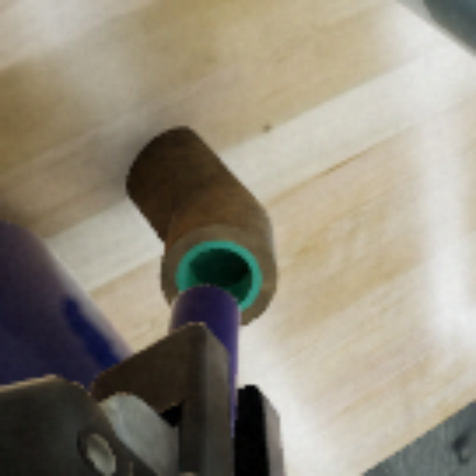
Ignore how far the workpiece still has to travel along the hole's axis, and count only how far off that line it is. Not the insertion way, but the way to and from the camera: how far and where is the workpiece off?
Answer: 4.9 mm too close to the camera
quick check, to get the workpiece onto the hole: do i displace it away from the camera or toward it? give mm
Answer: away from the camera, 4.9 mm
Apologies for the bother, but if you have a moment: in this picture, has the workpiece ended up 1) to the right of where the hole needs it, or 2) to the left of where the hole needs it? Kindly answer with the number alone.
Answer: 2
